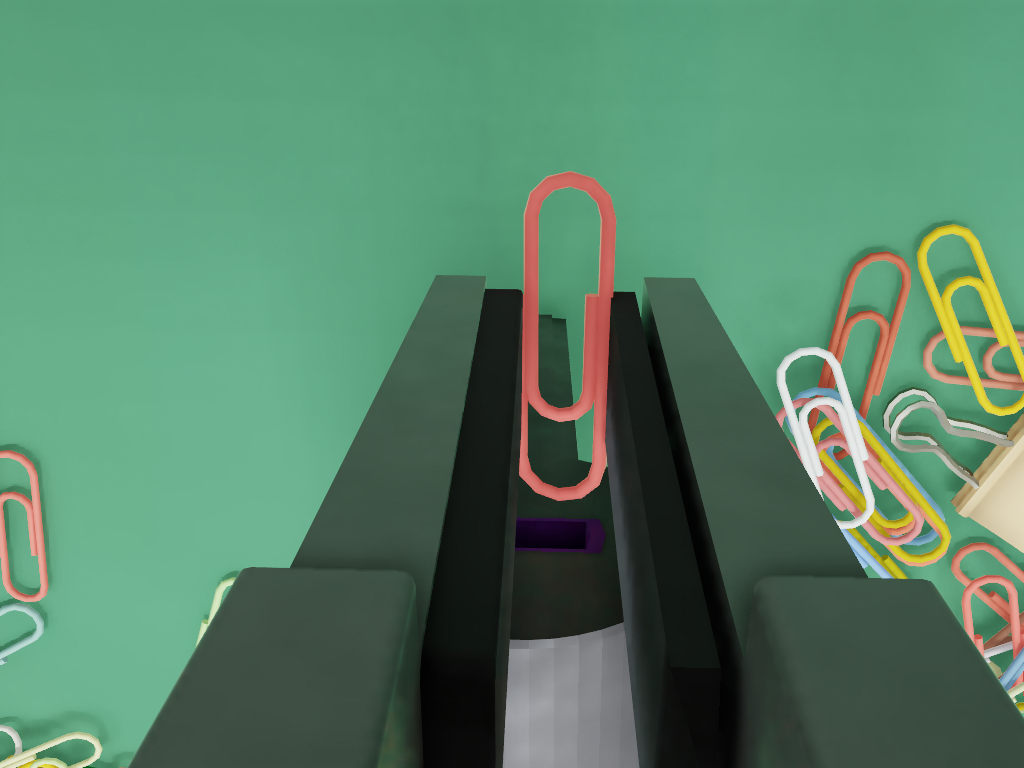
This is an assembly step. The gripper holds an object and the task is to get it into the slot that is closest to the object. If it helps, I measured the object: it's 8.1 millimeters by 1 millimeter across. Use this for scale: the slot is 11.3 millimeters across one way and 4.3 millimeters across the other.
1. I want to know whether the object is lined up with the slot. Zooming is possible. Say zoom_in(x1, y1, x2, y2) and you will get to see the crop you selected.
zoom_in(220, 60, 800, 640)
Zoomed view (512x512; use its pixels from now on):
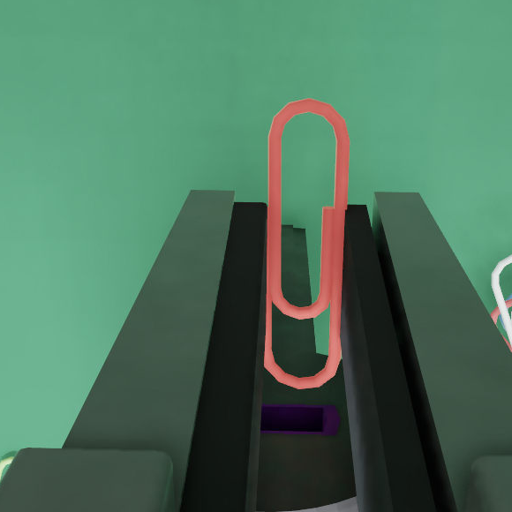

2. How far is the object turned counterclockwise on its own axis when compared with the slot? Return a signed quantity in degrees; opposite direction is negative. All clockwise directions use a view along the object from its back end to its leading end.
-12

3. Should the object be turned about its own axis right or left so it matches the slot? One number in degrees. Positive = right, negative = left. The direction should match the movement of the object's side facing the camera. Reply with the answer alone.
12

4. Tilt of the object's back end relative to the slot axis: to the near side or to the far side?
Far side

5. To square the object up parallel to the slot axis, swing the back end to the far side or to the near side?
Near side

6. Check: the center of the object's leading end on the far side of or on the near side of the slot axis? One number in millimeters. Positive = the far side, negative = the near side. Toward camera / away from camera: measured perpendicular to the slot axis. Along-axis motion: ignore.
0

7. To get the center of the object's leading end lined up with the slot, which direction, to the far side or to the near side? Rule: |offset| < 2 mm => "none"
none

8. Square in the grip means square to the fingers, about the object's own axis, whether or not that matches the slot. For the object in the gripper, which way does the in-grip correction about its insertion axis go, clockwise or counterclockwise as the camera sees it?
counterclockwise

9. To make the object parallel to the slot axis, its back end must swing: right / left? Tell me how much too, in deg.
1 deg left

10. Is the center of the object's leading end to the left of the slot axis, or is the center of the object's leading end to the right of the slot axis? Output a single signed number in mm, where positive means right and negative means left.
3

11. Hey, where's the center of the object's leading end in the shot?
(299, 389)

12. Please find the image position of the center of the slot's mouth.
(269, 418)

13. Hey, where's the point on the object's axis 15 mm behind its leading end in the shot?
(301, 239)

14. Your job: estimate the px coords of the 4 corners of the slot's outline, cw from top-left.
(214, 405), (327, 407), (327, 432), (209, 429)

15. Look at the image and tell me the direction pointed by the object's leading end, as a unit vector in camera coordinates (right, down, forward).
[0.00, 0.95, 0.32]

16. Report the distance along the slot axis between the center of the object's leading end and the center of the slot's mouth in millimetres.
3 mm

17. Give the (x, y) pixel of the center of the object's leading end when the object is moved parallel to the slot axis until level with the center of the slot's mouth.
(298, 419)

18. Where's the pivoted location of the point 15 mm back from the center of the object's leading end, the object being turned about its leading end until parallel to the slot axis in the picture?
(300, 244)
